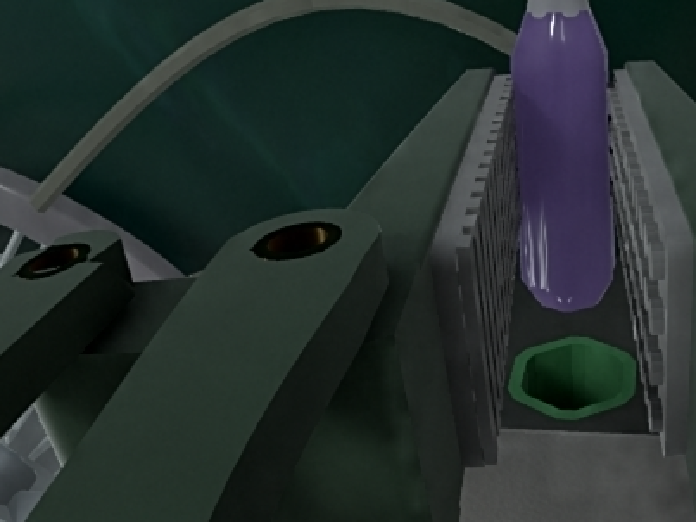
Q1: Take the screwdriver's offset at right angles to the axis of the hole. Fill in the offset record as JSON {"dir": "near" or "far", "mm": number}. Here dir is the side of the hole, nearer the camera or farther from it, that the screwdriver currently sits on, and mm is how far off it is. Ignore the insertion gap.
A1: {"dir": "near", "mm": 11}
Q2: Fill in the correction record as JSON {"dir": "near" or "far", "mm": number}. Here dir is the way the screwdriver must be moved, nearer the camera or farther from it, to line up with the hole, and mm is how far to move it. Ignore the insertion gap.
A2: {"dir": "far", "mm": 11}
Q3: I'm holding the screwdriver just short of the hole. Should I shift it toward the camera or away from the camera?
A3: I should shift it away from the camera.
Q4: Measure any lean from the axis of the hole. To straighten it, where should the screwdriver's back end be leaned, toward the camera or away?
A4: It should be leaned toward the camera.
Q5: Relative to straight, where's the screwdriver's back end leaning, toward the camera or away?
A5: It's leaning away from the camera.
